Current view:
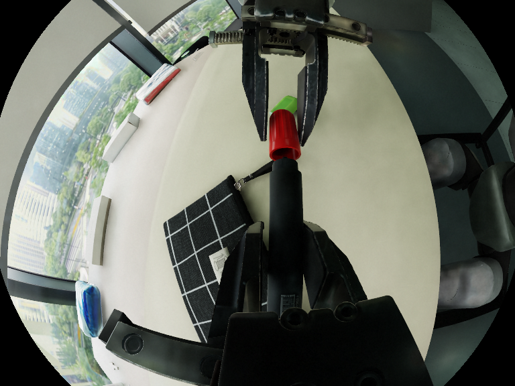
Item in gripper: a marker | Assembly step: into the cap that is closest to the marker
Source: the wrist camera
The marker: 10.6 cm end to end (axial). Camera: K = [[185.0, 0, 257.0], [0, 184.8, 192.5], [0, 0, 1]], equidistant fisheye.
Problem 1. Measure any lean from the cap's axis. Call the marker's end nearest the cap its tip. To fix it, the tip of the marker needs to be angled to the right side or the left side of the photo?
It needs to be angled to the left side.
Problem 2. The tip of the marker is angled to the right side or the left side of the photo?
It is angled to the right side.
